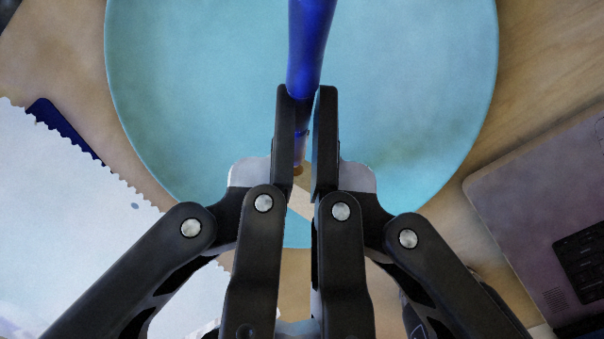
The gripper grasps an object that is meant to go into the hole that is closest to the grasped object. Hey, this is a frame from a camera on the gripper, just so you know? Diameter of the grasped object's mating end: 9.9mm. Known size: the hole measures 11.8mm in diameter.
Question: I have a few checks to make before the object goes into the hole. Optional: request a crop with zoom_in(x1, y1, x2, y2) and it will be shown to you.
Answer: zoom_in(230, 110, 330, 210)
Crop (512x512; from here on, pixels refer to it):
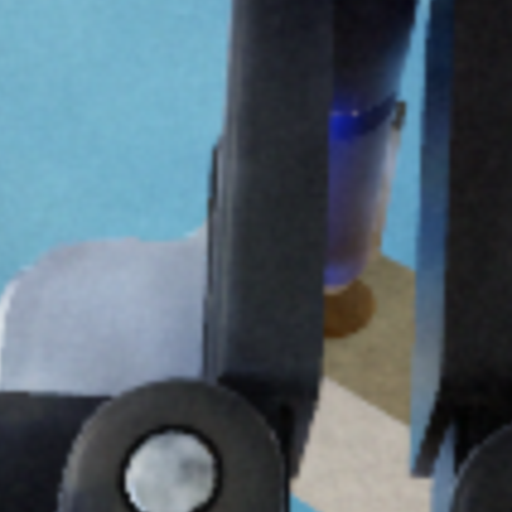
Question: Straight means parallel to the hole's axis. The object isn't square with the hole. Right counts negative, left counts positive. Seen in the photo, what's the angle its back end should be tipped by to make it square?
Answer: 1.8°
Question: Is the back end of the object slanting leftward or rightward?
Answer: It slants rightward.
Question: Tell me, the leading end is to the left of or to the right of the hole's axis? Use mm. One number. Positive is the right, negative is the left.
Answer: -0.3
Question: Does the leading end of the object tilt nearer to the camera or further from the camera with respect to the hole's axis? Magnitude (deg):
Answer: 26.4 degrees further
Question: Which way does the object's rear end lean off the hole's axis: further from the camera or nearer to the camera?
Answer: nearer
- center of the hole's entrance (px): [329, 304]
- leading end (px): [327, 270]
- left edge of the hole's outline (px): [283, 304]
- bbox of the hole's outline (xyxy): [283, 271, 375, 339]
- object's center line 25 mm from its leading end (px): [335, 199]
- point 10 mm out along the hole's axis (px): [329, 249]
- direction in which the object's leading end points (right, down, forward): [-0.06, 0.28, 0.96]
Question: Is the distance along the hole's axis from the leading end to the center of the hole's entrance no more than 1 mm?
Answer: no
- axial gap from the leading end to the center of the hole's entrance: 6.3 mm
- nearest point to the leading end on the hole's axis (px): [329, 270]
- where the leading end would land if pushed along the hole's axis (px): [327, 304]
